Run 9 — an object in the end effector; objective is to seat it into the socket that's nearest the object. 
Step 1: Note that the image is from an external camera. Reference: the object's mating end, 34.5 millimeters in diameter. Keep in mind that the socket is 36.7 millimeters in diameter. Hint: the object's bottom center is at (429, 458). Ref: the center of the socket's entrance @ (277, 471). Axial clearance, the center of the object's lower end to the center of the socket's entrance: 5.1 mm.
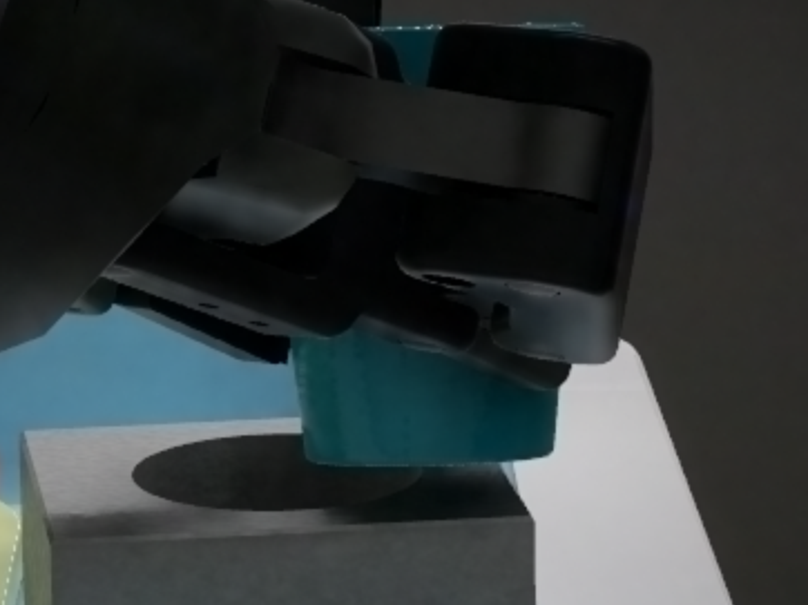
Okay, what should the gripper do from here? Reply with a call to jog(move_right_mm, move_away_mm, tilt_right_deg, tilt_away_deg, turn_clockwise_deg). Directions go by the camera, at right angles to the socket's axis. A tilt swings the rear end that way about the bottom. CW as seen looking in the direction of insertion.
jog(-19.1, 13.6, 1, -12, 0)
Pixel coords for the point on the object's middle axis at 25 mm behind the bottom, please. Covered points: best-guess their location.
(424, 256)
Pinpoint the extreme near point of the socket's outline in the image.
(275, 511)
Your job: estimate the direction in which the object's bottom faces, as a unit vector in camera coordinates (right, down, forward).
[0.03, 1.00, 0.02]
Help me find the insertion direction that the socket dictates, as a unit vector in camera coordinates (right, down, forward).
[0.02, 0.97, 0.23]
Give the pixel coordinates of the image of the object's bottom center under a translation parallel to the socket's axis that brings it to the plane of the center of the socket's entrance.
(430, 498)
